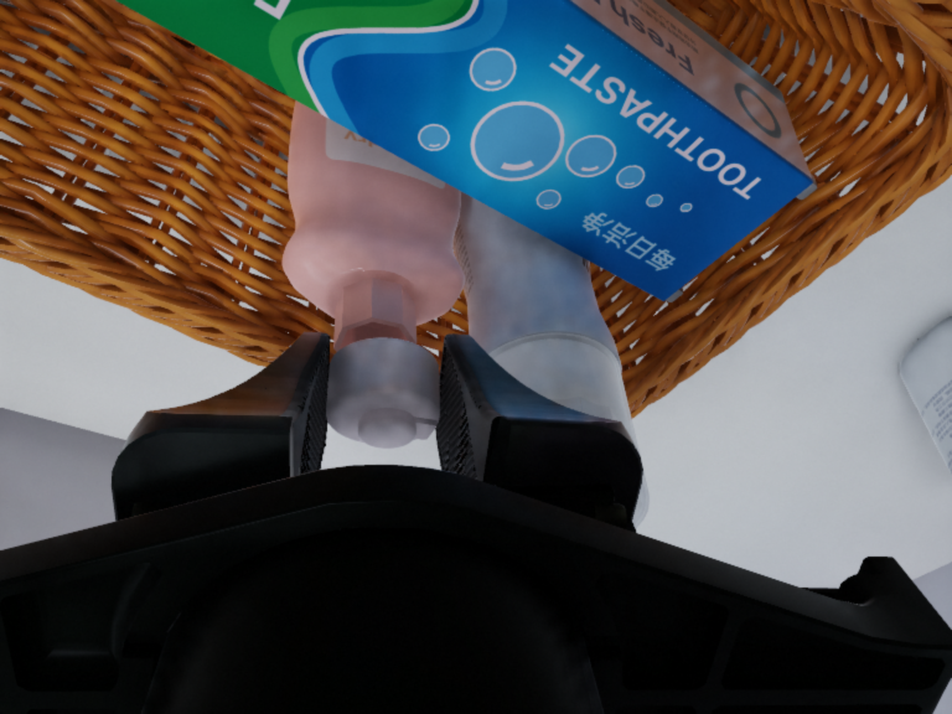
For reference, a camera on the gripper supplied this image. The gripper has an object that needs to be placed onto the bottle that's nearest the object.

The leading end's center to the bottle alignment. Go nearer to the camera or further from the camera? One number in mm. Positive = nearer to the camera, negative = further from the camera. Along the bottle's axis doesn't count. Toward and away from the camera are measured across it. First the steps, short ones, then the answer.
Leading end at [384, 365], bottle at [375, 345]
Gap along the axis ≈ 10.1 mm
Pushed straight on, it lands at [384, 333]
Its miss has a component of 11.9 px nearer to the camera
Scale that way ≈ 2.75 px/mm
Offset = 11.9 / 2.75 = 4.3 mm
Answer: -4.3
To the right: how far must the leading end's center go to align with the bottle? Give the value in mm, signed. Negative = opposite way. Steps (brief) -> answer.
Leading end at [384, 365], bottle at [375, 345]
Gap along the axis ≈ 10.1 mm
Pushed straight on, it lands at [384, 333]
Its miss has a component of 9.3 px to the right
Scale that way ≈ 4.15 px/mm
Offset = 9.3 / 4.15 = 2.2 mm
Answer: -2.2
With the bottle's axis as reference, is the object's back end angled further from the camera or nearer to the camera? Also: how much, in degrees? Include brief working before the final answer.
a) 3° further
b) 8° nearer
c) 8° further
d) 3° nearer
If it were straight, the object would be seen about 50° from end-on
It's seen about 58° from end-on
Its back end leans 58 - 50 = 8° further from the camera, so its leading end points nearer to the camera
Answer: c
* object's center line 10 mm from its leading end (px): [383, 403]
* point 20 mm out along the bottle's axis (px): [374, 411]
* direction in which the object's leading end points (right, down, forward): [-0.04, -0.84, 0.54]
